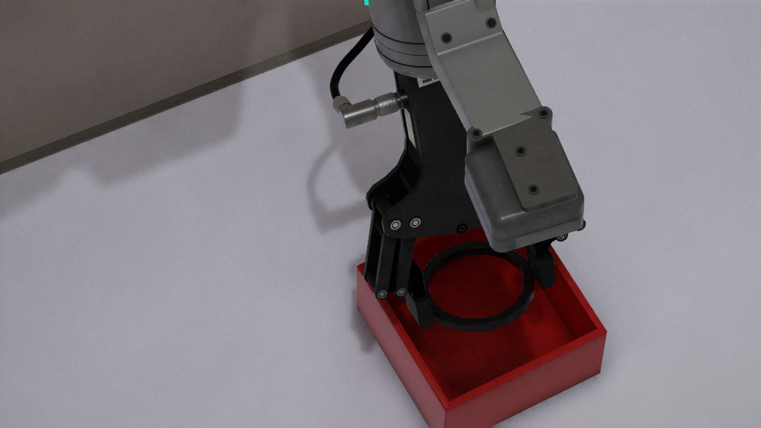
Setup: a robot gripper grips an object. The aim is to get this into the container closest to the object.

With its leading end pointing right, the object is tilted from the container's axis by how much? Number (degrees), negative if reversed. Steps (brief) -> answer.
Leading end at (477, 289)
10 mm back along its center line: (475, 276)
If it were straight, that would be at (477, 280)
The difference has a component of 2.6 px left
At about 2.05 px/mm, that's 2.6 / 2.05 = 1.3 mm
Its back end leans asin(1.3 / 10) = 7° that way, so its leading end points right
=> 7
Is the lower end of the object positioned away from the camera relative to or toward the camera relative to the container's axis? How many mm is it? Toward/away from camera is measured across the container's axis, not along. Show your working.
Leading end at (477, 289), container at (481, 298)
Gap along the axis ≈ 19.7 mm
Pushed straight in, it lands at (475, 308)
Its miss has a component of 11.0 px toward the camera
Scale that way ≈ 1.78 px/mm
Offset = 11.0 / 1.78 = 6.2 mm
=> toward, 6.2 mm
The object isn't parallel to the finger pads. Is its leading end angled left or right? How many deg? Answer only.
0°
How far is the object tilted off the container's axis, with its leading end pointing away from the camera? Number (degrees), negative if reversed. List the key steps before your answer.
If it were straight, the object would be seen about 28° from end-on
It's seen about 43° from end-on
Its back end leans 43 - 28 = 15° away from the camera, so its leading end points toward the camera
=> -15
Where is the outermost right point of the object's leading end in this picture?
(535, 289)
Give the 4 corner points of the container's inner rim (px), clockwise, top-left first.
(365, 267), (513, 197), (598, 329), (448, 402)
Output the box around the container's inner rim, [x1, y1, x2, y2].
[365, 197, 598, 402]
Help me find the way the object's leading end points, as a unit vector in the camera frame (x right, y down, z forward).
[0.09, 0.70, 0.71]
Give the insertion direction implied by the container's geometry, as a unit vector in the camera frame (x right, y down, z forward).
[-0.01, 0.49, 0.87]
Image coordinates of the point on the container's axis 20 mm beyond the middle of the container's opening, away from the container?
(483, 279)
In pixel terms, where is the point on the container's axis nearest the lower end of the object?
(483, 279)
